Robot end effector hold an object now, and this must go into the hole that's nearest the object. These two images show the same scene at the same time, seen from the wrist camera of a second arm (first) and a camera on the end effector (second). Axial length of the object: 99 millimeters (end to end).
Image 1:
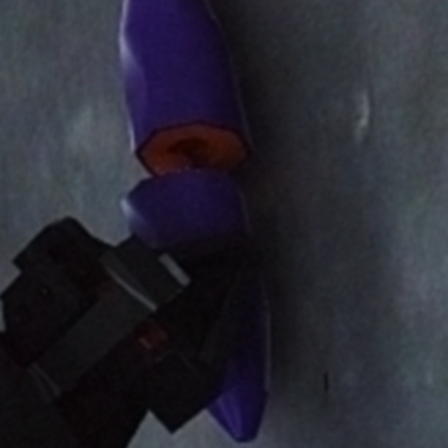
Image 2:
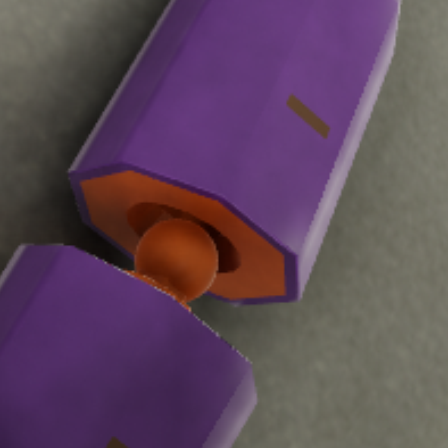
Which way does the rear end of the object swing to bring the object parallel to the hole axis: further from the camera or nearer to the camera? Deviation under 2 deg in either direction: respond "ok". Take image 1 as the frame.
Nearer
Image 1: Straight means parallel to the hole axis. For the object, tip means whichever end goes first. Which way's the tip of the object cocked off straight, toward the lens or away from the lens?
Toward
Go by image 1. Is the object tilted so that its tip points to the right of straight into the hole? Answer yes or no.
no
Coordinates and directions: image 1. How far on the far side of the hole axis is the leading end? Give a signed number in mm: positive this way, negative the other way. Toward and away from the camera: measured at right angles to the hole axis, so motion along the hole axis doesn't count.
-1.2
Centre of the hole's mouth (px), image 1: (194, 153)
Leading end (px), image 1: (171, 154)
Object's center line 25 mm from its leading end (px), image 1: (190, 224)
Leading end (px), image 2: (196, 227)
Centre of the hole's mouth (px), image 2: (183, 237)
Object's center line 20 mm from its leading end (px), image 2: (119, 354)
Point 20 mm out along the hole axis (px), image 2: (121, 365)
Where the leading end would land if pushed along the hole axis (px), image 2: (198, 223)
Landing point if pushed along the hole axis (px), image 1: (171, 152)
